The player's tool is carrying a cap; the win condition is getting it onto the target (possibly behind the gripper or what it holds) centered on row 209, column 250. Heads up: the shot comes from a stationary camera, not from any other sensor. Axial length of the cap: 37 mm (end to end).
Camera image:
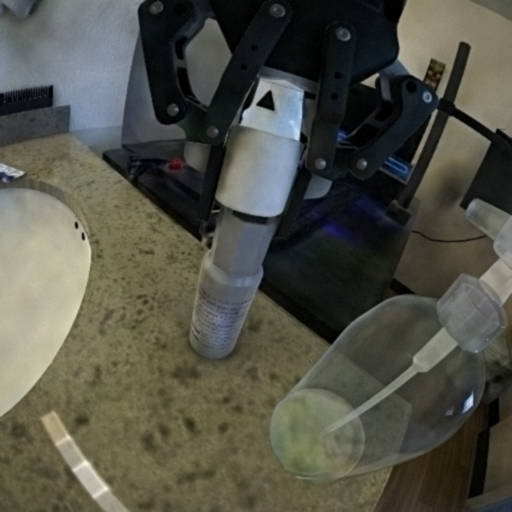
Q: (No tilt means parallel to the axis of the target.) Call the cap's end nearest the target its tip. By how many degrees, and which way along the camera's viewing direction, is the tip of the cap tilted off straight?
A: 7° toward the camera
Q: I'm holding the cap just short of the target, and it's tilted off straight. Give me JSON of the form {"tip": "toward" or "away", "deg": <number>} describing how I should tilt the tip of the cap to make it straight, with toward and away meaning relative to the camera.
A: {"tip": "away", "deg": 7}
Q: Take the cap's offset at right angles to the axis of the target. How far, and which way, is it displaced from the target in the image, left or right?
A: 2.1 mm left
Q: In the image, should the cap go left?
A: No
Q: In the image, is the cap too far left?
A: Yes
